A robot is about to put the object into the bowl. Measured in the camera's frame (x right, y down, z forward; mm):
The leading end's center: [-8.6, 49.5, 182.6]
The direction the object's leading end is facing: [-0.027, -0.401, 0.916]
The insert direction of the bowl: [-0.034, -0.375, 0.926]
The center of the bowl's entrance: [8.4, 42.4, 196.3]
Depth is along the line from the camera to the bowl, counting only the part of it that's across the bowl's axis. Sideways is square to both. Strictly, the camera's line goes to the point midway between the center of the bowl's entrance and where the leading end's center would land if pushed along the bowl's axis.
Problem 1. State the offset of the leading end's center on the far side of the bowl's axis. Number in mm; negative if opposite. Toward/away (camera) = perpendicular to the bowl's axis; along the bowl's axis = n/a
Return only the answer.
+0.6

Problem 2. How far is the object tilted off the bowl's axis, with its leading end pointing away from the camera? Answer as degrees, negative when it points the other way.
-1.5

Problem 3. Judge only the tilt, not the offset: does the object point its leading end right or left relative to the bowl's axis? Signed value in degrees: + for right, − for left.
+0.5

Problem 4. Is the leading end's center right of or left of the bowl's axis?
Left
